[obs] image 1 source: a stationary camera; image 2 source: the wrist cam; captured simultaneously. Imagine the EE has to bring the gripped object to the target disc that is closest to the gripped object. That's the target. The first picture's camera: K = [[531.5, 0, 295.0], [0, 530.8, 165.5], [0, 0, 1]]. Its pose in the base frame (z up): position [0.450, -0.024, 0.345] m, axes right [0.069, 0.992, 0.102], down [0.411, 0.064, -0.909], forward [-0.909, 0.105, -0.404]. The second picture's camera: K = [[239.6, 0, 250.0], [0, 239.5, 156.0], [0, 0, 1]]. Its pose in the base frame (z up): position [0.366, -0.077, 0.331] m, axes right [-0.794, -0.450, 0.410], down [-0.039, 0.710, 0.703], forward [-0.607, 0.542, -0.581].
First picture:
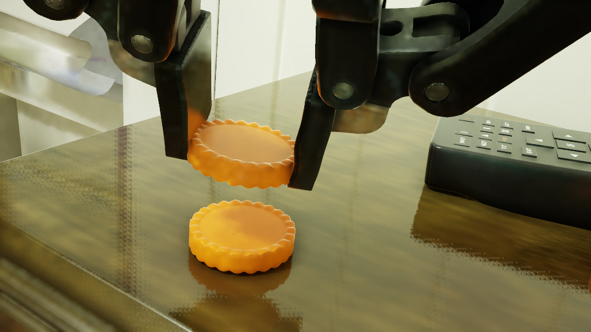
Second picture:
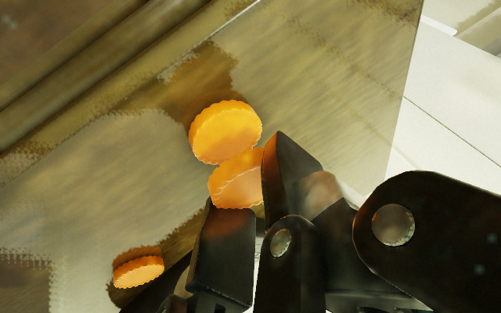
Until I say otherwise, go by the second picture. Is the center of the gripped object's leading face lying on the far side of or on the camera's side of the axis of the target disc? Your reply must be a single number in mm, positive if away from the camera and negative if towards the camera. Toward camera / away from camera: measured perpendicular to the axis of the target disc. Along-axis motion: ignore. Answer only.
-1
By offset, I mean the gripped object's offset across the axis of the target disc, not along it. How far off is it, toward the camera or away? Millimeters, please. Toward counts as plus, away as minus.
+1 mm
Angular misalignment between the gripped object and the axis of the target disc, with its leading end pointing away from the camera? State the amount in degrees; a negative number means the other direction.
-4
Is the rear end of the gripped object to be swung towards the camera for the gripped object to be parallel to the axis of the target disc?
yes
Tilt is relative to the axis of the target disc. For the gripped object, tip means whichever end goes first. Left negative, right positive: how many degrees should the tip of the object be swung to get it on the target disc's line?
-5°
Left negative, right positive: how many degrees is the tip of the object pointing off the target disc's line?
5°
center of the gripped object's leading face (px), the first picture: (242,162)
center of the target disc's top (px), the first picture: (243,224)
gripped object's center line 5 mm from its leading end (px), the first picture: (245,146)
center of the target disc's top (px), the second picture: (229,140)
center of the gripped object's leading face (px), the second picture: (248,173)
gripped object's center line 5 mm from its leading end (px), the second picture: (253,184)
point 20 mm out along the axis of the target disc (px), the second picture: (248,174)
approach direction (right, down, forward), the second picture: [-0.41, -0.70, 0.58]
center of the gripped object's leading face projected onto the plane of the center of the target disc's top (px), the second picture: (229,137)
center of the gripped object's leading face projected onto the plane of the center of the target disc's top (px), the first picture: (238,225)
